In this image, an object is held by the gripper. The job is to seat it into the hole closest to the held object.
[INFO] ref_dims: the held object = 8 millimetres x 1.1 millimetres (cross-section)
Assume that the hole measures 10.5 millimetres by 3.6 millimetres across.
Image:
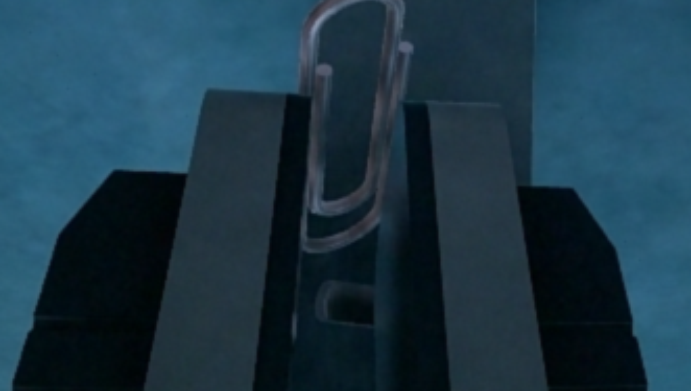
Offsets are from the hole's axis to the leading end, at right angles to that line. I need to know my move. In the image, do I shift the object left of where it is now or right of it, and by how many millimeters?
Right of it, 5 mm

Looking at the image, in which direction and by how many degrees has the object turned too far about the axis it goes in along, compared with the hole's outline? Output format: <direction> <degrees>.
counterclockwise 32.2

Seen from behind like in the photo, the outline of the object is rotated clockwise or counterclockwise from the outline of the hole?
counterclockwise

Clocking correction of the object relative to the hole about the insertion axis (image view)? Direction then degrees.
CW 32.2 deg

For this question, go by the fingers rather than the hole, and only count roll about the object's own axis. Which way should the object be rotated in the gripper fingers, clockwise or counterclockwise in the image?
Clockwise
